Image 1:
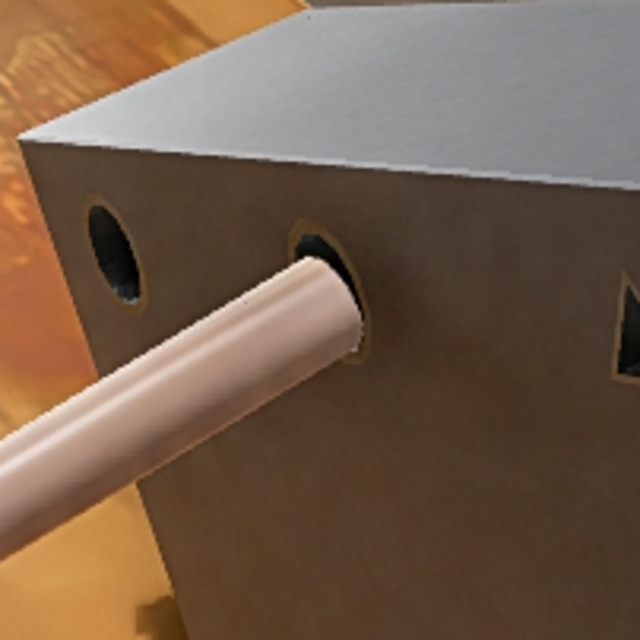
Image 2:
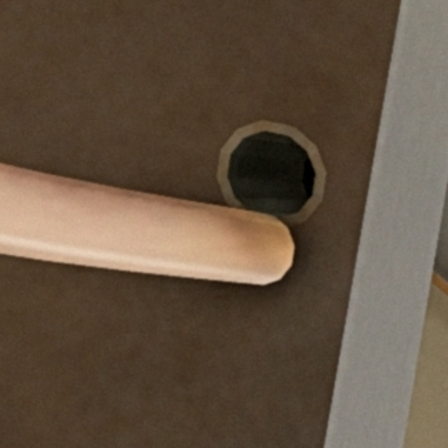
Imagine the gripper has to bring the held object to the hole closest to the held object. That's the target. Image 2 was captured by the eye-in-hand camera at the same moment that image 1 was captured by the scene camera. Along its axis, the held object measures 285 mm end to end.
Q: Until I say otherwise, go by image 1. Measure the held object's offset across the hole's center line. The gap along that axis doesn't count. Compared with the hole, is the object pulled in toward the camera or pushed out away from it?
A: Pulled in

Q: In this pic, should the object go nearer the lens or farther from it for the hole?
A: Farther

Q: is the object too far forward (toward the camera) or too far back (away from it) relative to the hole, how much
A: too far forward, 9 mm

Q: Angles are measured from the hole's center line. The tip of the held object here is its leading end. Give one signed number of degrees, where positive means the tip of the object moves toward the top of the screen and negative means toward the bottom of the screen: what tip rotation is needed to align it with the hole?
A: -5

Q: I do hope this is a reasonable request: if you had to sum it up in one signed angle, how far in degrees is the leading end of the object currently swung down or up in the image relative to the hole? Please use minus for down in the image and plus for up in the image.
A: +5°

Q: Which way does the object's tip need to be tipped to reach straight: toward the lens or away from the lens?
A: Away from the lens, by 4°.
